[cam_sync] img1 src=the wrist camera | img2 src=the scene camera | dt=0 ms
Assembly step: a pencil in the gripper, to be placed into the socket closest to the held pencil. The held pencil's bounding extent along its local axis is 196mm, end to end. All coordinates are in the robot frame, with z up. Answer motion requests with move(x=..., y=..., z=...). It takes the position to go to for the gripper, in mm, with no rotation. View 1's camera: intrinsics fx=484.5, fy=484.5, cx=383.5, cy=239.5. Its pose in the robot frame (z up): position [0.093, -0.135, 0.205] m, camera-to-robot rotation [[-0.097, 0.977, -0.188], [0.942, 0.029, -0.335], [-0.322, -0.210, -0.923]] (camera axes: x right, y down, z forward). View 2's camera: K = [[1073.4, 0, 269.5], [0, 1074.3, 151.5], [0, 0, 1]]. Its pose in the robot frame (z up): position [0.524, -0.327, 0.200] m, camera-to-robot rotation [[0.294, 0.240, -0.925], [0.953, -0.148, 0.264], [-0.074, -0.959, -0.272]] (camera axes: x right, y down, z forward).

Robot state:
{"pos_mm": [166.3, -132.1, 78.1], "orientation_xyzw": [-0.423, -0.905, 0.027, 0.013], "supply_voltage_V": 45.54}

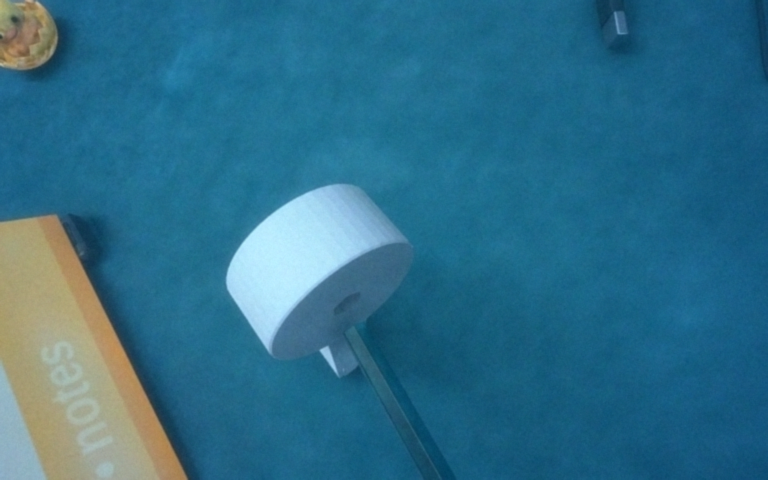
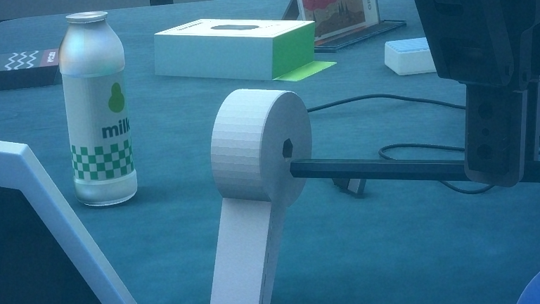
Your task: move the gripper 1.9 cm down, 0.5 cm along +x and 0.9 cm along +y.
move(x=171.3, y=-123.1, z=59.1)
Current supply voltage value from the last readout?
45.54 V
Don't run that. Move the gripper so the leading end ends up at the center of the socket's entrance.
move(x=159.1, y=-132.4, z=84.7)
